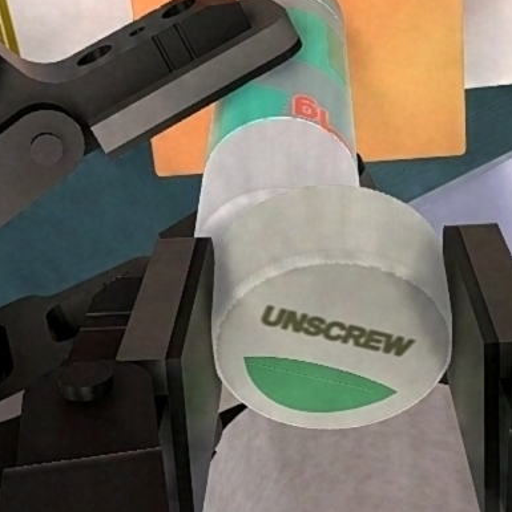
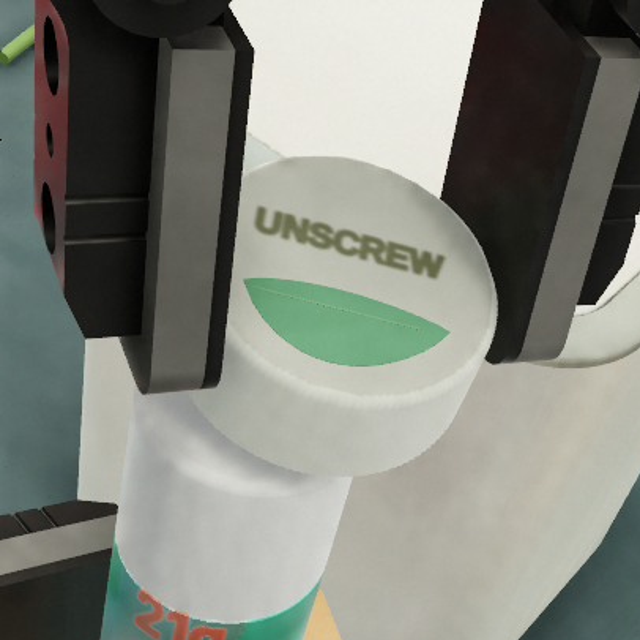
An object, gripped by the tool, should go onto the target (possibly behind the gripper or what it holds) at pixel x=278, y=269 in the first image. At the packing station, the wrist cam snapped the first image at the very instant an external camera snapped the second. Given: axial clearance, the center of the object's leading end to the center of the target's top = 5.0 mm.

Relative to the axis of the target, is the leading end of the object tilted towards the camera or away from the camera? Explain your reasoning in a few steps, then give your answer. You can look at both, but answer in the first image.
If it were straight, the object would be seen about 32° from end-on
It's seen about 42° from end-on
Its back end leans 42 - 32 = 10° away from the camera, so its leading end points towards the camera
Answer: Towards
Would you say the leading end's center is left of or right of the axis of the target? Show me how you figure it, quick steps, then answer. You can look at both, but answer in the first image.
Leading end at (329, 275), target at (278, 269)
Gap along the axis ≈ 5.0 mm
Pushed straight on, it lands at (329, 256)
Its miss has a component of 50.4 px right
Scale that way ≈ 7.22 px/mm
Offset = 50.4 / 7.22 = 7.0 mm
Answer: Right
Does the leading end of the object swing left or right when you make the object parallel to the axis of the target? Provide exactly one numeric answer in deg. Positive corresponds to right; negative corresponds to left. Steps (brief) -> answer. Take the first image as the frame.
Leading end at (329, 275)
10 mm back along its center line: (332, 328)
If it were straight, that would be at (331, 317)
The difference has a component of 1.2 px right
At about 7.83 px/mm, that's 1.2 / 7.83 = 0.2 mm
Its back end leans asin(0.2 / 10) = 1° that way, so its leading end points left
Answer: +1
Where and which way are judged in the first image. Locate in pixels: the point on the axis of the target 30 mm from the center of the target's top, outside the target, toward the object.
(273, 405)
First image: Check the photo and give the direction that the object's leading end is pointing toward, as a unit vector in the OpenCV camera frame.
[-0.04, -0.60, 0.80]
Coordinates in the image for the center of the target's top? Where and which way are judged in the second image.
(254, 399)
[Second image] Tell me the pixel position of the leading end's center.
(321, 348)
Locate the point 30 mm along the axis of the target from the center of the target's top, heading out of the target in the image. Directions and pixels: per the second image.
(299, 182)
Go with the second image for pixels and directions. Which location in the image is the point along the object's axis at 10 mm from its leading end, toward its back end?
(343, 294)
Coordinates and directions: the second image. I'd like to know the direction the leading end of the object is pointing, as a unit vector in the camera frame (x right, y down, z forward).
[-0.37, 0.50, 0.78]
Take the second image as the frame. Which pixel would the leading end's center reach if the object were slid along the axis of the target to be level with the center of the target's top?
(313, 380)
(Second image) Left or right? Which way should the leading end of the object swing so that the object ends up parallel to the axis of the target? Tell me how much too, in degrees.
5° right
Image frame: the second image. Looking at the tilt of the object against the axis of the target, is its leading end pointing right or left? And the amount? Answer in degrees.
5° left
